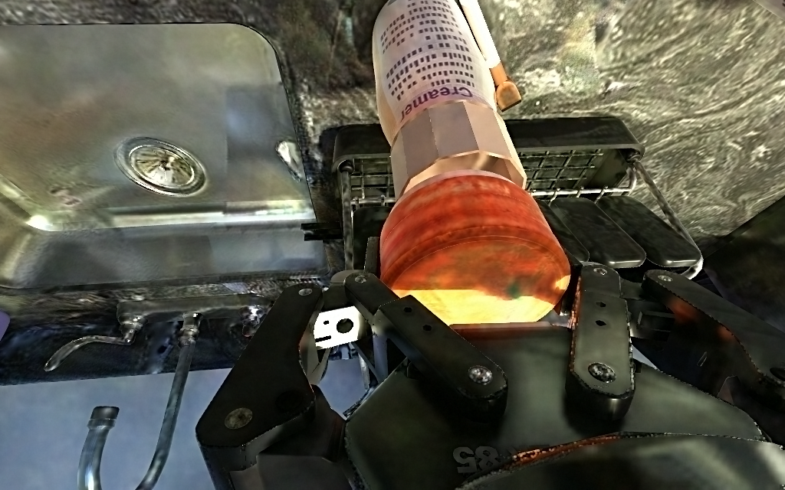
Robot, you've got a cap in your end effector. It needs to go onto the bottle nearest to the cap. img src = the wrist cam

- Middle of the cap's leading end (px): (456, 230)
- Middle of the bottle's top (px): (460, 201)
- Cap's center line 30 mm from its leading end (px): (468, 282)
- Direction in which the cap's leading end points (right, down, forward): [-0.02, -0.72, 0.69]
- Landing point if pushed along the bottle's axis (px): (449, 198)
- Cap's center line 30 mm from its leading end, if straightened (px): (470, 289)

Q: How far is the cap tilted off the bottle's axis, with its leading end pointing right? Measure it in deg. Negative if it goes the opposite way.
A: 0

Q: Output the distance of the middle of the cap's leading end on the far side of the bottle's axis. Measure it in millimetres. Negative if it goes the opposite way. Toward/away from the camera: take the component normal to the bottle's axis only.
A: -4

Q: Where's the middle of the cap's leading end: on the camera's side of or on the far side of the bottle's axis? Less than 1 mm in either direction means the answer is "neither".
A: Camera's side

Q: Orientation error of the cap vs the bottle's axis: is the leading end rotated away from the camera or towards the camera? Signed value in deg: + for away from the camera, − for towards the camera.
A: 11

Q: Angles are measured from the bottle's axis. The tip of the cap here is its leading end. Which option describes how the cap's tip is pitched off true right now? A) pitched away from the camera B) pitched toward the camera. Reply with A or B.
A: A

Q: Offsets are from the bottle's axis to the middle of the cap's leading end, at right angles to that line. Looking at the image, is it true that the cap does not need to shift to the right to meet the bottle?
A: No
